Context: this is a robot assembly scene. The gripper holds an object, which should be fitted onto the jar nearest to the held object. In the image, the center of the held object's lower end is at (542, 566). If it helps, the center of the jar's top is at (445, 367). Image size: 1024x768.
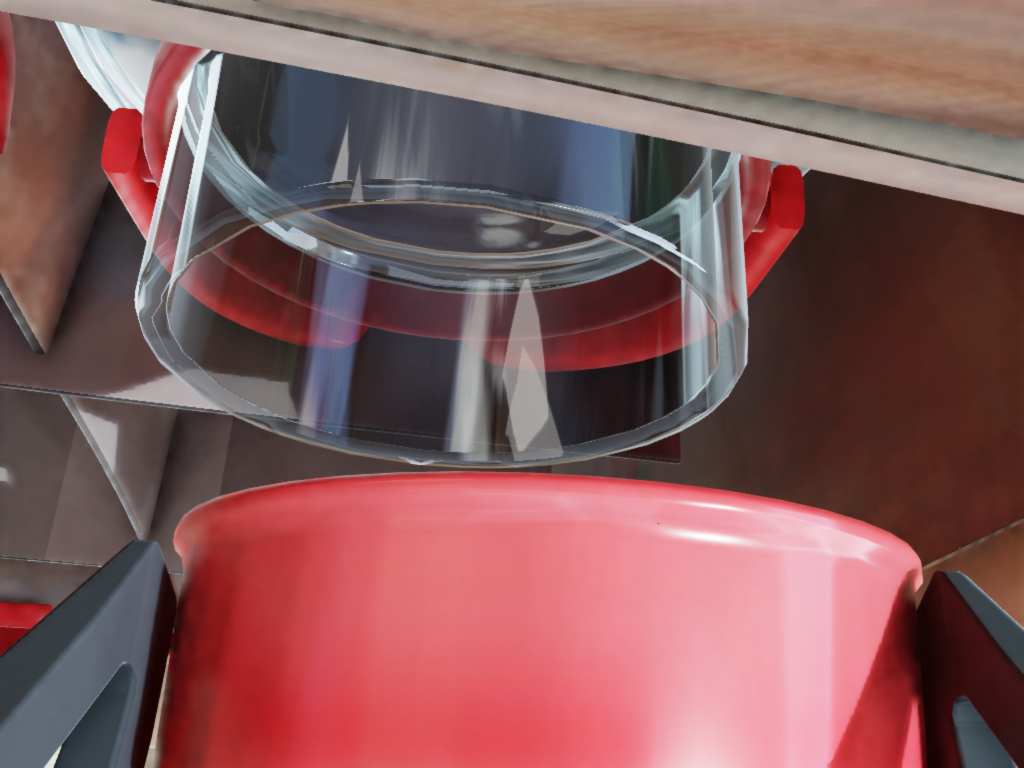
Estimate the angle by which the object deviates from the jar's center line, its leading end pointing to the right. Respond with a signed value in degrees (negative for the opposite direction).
0
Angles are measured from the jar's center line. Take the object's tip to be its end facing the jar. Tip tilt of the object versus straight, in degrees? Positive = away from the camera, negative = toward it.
-4°
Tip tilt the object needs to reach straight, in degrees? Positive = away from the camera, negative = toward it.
+4°
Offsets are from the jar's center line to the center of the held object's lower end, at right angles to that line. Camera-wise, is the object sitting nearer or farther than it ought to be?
farther
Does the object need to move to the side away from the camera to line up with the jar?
No
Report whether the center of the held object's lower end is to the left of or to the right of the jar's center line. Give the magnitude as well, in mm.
17 mm right
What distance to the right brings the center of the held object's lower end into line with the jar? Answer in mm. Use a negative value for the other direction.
-17
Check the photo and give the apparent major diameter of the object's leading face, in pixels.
745
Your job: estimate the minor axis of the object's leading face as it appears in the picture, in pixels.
141
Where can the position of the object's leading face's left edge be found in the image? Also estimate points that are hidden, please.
(189, 545)
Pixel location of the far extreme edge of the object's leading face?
(526, 612)
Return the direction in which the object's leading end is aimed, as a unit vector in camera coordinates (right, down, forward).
[0.05, -0.94, 0.35]
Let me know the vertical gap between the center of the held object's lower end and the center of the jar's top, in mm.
32
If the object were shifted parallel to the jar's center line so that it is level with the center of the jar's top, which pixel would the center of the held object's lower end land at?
(548, 381)
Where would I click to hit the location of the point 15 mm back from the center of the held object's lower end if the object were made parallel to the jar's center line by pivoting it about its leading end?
(539, 664)
